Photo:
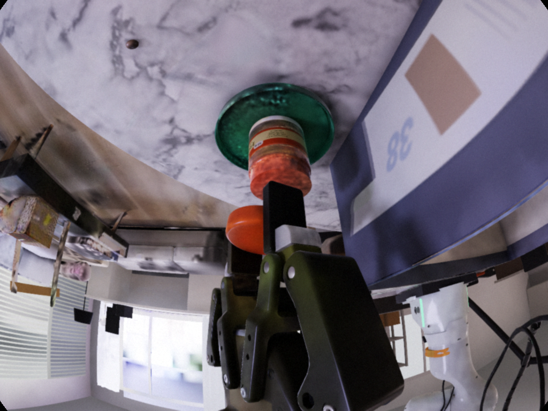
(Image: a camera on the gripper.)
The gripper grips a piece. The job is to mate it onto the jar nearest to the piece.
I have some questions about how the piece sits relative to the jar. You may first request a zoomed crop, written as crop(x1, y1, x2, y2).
crop(160, 60, 350, 250)
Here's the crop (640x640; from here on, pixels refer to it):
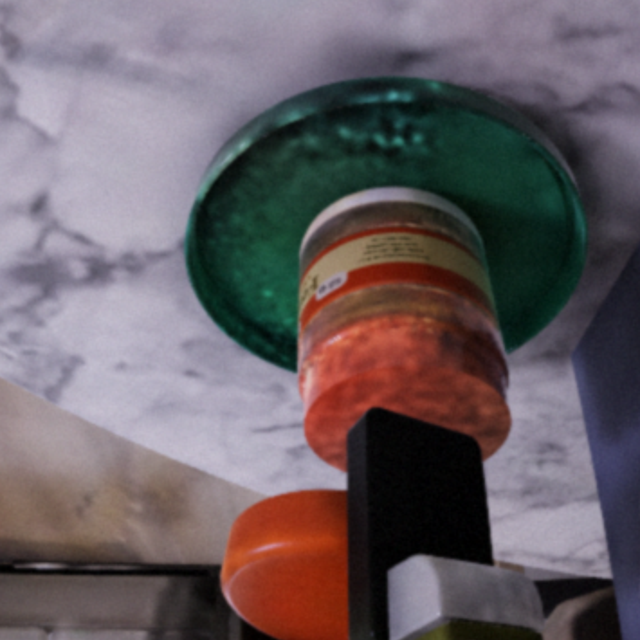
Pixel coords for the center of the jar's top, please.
x=408, y=430
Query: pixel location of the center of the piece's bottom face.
x=350, y=558
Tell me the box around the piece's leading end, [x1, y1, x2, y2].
[229, 487, 474, 612]
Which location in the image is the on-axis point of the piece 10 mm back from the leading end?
x=343, y=610
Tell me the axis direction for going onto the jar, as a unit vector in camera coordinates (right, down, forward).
[-0.03, -0.87, 0.49]
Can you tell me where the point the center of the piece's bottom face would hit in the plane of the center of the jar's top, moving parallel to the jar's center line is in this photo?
x=349, y=435
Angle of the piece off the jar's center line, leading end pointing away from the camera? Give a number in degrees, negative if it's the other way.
5
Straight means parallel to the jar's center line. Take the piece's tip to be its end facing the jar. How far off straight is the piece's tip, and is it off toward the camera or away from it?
5°, away from the camera
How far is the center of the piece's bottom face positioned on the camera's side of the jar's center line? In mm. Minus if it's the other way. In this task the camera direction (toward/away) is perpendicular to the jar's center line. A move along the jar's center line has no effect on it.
-1
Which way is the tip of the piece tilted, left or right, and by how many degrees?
Right, 7 degrees
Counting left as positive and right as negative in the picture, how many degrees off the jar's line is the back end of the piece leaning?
7°
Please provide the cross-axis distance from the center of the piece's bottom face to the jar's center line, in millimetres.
11 mm
